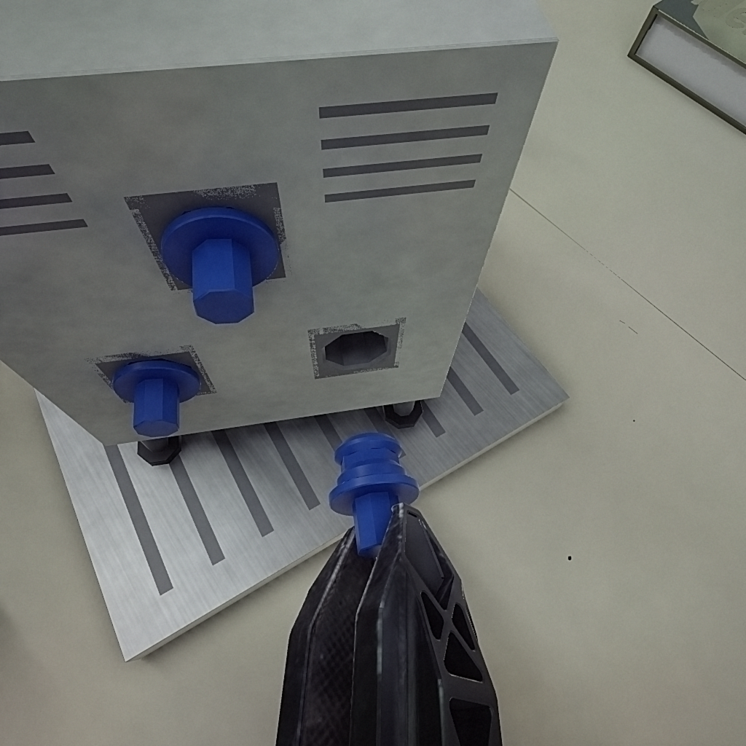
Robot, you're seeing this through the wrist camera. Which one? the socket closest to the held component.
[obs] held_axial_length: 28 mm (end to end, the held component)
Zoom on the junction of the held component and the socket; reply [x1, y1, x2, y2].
[210, 320, 500, 610]
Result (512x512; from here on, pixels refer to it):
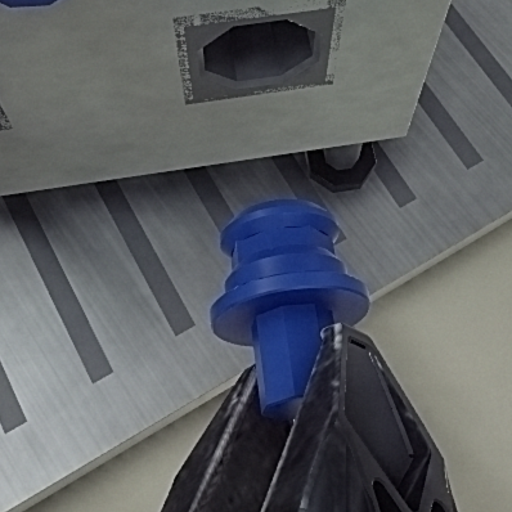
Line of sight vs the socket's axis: 60°
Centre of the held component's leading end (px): [277, 221]
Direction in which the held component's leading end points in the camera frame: [-0.14, -0.82, 0.55]
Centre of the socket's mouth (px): [259, 55]
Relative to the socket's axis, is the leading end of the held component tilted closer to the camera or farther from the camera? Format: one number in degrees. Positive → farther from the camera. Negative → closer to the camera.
6
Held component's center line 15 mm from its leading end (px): [291, 316]
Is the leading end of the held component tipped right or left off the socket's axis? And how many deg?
2° right
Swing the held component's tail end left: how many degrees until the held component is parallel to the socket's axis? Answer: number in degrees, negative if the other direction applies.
-2
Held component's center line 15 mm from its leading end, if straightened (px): [294, 318]
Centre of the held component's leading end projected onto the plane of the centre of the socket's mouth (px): [247, 55]
